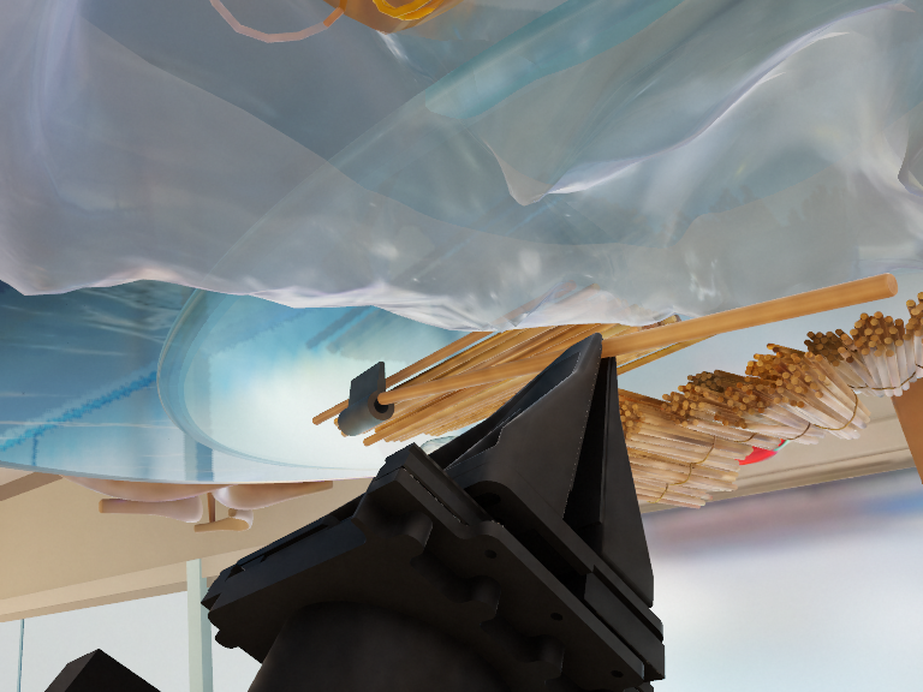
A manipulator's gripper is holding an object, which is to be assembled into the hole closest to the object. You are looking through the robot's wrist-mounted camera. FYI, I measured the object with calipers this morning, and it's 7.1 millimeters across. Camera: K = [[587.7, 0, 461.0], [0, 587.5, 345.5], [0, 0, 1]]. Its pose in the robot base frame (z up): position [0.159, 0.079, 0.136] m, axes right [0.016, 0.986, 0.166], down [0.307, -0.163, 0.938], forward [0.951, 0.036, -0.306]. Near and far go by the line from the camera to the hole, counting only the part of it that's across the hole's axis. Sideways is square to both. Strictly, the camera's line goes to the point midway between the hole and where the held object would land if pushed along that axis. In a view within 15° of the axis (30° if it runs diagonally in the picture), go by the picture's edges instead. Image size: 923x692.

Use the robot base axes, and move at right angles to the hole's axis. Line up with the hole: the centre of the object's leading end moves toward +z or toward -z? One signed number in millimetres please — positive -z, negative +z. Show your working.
Move toward the bottom of the picture ≈ 2.8 mm, along [0.26, 0.34, 0.90]
Move away from the viewer ≈ 1.7 mm, along [0.55, 0.72, -0.43]
z: 2.8 × 0.9 + 1.7 × -0.43 = 1.8 mm
So: -1.8

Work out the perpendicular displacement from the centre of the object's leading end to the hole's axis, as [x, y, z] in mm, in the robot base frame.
[1.7, 2.2, 1.8]

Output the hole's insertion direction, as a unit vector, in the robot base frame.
[0.79, -0.61, 0.00]

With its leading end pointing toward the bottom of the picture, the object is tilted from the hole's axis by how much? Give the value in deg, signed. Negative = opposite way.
-7

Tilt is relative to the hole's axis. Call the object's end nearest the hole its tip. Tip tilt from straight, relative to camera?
11° away from the camera.

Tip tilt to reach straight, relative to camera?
11° toward the camera.
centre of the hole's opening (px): [381, 405]
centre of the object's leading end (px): [383, 398]
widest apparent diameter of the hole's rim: 16 px
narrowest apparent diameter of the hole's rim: 14 px
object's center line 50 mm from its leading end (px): [423, 389]
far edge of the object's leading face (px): [388, 396]
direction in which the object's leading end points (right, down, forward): [-0.51, 0.17, 0.84]
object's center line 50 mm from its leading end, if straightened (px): [431, 371]
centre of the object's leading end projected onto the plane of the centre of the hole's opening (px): [376, 402]
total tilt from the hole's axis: 13 deg
